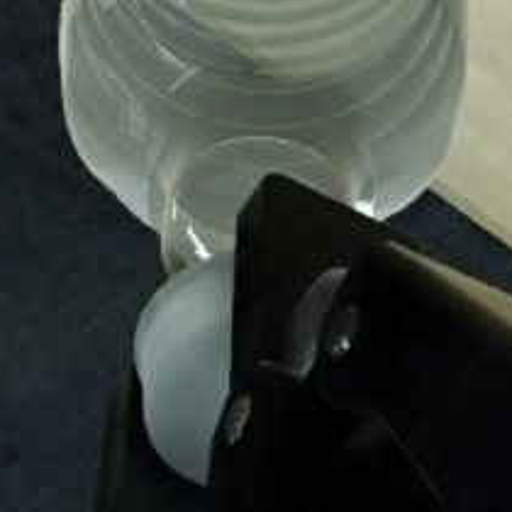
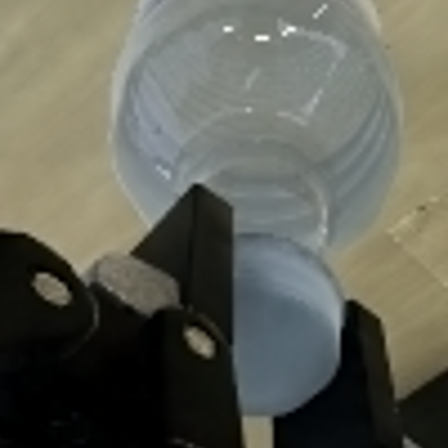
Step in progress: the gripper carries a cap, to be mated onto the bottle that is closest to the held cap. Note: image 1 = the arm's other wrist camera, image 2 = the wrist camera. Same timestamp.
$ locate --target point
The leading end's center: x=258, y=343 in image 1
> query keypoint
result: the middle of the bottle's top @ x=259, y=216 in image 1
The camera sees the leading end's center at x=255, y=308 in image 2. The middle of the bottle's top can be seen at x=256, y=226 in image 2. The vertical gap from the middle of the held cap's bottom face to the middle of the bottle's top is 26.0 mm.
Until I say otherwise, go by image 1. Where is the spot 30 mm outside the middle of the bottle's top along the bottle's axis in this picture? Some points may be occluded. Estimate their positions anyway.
x=255, y=366
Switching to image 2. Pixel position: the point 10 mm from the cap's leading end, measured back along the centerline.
x=252, y=348
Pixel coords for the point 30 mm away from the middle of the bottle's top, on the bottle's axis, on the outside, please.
x=254, y=320
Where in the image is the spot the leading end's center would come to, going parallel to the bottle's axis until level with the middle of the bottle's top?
x=256, y=228
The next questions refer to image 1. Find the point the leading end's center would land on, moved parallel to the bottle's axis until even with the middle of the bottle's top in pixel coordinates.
x=262, y=215
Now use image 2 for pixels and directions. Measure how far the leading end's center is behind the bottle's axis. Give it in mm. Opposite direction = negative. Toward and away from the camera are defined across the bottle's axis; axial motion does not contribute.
0
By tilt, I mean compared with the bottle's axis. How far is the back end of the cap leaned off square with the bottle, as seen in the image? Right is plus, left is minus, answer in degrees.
-2°
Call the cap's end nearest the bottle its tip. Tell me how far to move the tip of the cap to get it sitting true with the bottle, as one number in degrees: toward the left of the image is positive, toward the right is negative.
2°
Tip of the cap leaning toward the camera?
Yes
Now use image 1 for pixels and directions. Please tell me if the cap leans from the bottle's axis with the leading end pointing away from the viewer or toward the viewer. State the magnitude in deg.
1° toward
